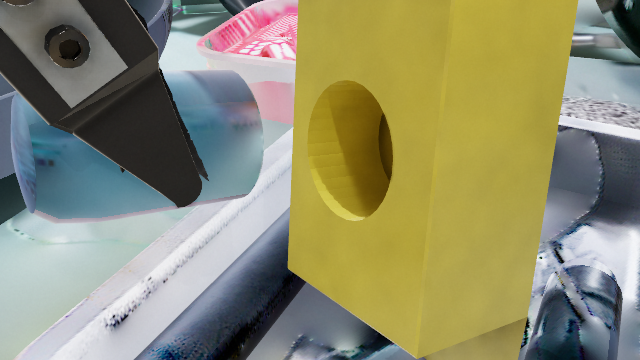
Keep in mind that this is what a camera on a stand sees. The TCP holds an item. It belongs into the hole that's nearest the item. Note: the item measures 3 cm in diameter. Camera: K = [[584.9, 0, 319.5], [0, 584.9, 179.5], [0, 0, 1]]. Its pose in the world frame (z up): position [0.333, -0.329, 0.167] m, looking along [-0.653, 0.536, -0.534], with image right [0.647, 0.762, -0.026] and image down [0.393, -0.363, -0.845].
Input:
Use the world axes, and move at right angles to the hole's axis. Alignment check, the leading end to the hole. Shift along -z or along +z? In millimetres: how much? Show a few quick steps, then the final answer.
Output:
Move down in the image ≈ 6.4 mm, along [0.40, -0.26, -0.88]
Move farther from the camera ≈ -6.7 mm, along [-0.91, 0.02, -0.42]
z: 6.4 × -0.88 + -6.7 × -0.42 = -2.8 mm
Answer: 2.8 mm -z
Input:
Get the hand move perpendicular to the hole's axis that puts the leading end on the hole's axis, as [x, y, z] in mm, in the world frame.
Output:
[8.6, -1.8, -2.8]
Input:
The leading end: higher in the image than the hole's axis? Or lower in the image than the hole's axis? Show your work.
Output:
Leading end at (232, 134), hole at (346, 151)
Gap along the axis ≈ 27.4 mm
Pushed straight in, it lands at (328, 127)
Its miss has a component of 25.1 px up in the image
Scale that way ≈ 3.93 px/mm
Offset = 25.1 / 3.93 = 6.4 mm
Answer: Higher
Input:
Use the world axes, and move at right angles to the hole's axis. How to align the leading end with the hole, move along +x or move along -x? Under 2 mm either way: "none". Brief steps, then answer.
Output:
Move down in the image ≈ 6.4 mm, along [0.40, -0.26, -0.88]
Move farther from the camera ≈ -6.7 mm, along [-0.91, 0.02, -0.42]
x: 6.4 × 0.4 + -6.7 × -0.91 = 8.7 mm
Answer: +x
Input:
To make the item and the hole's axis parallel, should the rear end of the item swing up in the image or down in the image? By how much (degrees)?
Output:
1° up
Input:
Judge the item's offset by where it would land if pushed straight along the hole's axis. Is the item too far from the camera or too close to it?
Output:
Too far from the camera, by 6.7 mm.
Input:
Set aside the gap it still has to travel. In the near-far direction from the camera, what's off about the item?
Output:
It's too far from the camera.
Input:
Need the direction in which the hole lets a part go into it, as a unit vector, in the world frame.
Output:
[0.12, 0.97, -0.23]
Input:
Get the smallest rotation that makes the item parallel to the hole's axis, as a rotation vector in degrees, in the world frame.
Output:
[-1, 0, -1]
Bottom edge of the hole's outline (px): (351, 220)
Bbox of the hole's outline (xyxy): [307, 80, 392, 220]
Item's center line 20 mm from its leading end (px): (148, 142)
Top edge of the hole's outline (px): (340, 80)
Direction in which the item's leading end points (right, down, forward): [0.81, -0.13, 0.57]
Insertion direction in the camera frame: [0.82, -0.11, 0.56]
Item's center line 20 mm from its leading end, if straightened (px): (148, 140)
